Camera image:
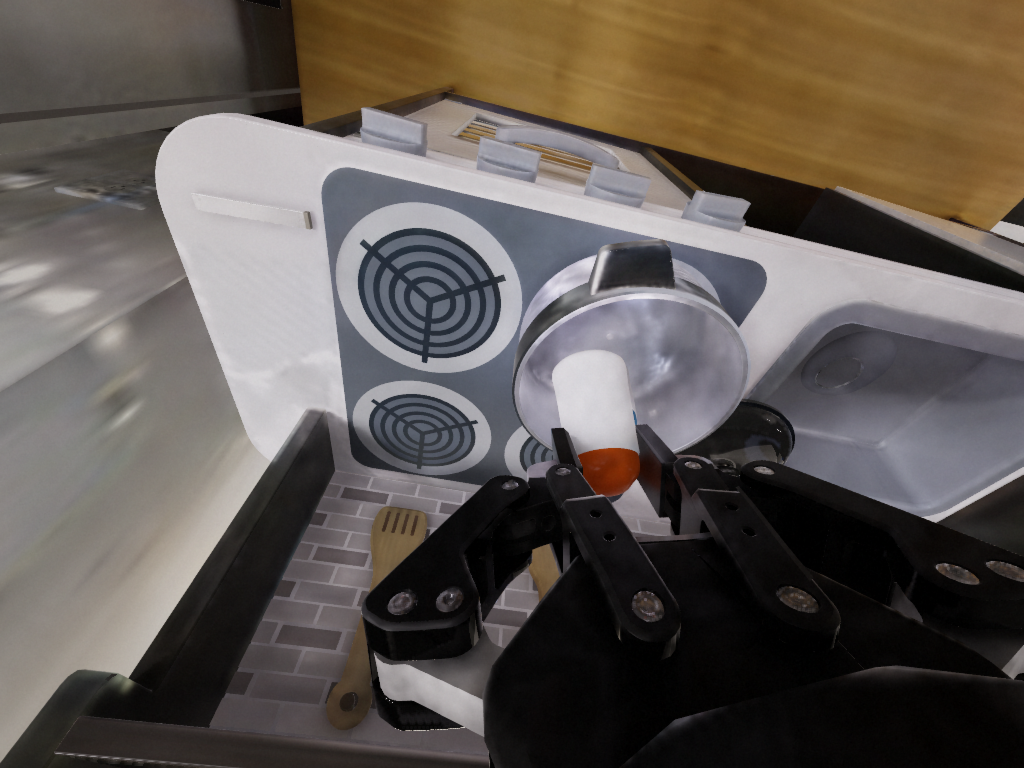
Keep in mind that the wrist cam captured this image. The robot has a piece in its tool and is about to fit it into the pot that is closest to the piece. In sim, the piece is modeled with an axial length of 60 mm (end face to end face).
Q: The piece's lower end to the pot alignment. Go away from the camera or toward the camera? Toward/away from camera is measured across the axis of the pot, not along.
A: Away
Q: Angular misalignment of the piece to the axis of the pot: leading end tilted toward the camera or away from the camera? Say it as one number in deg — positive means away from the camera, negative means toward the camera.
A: -20
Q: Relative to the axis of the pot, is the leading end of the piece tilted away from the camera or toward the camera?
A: Toward
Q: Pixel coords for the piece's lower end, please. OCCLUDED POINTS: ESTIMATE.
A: [587, 367]
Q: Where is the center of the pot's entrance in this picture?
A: [625, 395]
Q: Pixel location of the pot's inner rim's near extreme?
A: [608, 303]
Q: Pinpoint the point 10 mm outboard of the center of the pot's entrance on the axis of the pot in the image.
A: [629, 408]
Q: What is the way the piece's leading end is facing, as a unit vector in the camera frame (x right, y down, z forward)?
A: [-0.04, -0.86, 0.51]
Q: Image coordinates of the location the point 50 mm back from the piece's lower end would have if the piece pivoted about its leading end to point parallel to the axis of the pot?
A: [600, 449]
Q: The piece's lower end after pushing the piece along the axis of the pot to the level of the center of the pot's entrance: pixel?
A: [585, 354]
